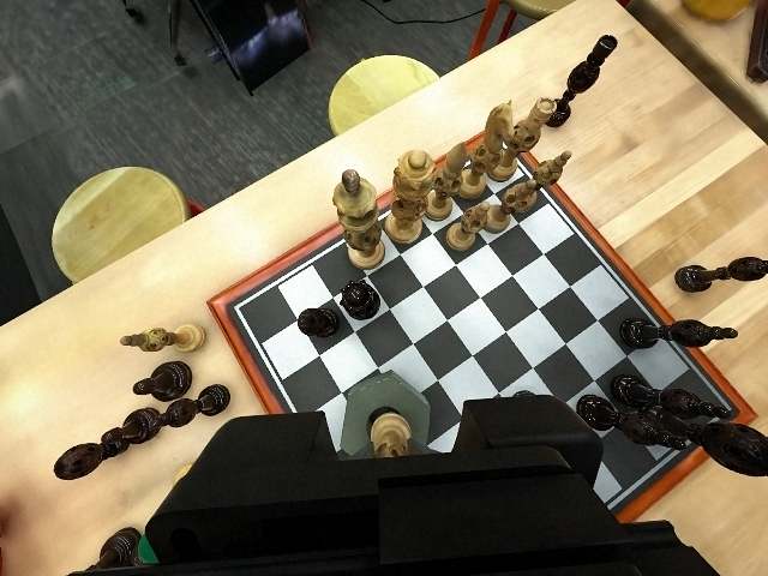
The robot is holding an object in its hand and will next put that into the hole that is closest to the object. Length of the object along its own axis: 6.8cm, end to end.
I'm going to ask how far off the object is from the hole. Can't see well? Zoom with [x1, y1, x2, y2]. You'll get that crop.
[340, 370, 460, 490]
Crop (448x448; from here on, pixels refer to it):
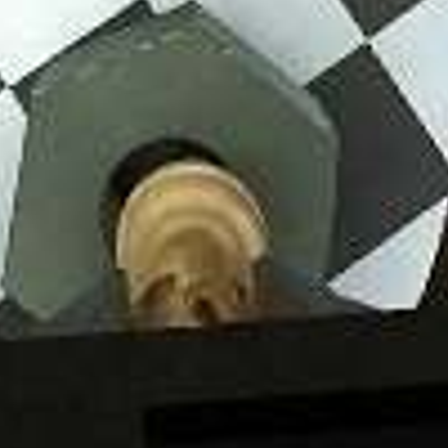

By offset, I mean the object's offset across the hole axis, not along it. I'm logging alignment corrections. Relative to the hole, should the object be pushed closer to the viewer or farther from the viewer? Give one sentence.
It should be pushed farther from the viewer.

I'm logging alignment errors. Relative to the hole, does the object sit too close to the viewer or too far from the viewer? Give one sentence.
It sits too close to the viewer.

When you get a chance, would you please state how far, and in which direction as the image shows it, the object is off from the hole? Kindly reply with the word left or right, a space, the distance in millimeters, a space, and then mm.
right 3.9 mm

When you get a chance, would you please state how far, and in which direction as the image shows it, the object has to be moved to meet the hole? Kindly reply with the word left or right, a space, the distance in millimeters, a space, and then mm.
left 3.9 mm

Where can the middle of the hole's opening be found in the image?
(172, 214)

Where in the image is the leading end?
(193, 238)

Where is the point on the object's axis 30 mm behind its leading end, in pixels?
(194, 315)

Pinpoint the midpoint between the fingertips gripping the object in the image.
(184, 286)

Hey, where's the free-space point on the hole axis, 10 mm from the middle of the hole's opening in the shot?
(172, 234)

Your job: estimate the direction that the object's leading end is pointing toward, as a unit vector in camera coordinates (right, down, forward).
[0.02, 0.18, 0.98]

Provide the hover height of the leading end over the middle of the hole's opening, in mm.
15.9 mm

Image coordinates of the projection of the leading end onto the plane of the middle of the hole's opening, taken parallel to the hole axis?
(191, 206)
